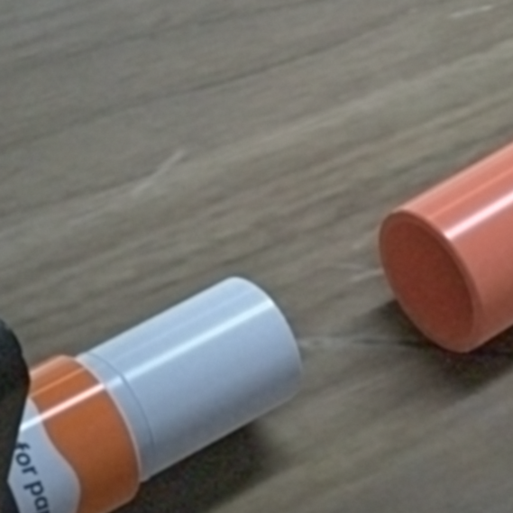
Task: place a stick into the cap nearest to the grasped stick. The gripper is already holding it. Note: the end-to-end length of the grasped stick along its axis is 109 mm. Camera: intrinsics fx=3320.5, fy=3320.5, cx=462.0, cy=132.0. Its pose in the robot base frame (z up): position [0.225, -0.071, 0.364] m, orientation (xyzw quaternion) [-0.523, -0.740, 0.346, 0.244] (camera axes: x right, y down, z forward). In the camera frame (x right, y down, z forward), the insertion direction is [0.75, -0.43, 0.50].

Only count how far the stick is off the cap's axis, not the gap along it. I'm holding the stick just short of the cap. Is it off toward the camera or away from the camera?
It's off away from the camera.
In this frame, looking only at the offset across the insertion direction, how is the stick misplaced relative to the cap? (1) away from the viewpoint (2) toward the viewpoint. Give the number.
1
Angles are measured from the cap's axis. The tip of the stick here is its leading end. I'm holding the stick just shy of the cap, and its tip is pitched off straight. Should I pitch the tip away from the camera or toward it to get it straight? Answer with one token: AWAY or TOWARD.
TOWARD
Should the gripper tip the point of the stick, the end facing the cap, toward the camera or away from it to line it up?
Toward the camera
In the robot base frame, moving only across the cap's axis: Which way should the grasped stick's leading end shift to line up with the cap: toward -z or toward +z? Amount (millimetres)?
-z, 2.7 mm
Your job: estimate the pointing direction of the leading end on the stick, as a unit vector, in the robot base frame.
[-0.87, 0.49, -0.05]
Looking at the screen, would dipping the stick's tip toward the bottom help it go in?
No
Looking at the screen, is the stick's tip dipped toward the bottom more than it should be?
Yes
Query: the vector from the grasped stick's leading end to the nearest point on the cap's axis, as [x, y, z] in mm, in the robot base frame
[2.6, 4.6, -2.7]
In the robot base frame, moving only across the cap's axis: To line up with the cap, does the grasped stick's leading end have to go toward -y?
no
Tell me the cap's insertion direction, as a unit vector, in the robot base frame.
[-0.87, 0.49, 0.00]
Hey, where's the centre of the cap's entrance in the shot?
(428, 281)
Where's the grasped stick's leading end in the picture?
(259, 338)
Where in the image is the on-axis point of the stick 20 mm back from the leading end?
(154, 394)
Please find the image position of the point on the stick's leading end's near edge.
(287, 321)
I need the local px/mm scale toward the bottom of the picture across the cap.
6.4
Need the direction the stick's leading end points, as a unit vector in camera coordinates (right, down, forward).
[0.75, -0.38, 0.54]
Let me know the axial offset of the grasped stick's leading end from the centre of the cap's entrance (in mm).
29.5 mm
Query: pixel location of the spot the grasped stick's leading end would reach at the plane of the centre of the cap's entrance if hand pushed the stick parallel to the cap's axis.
(406, 252)
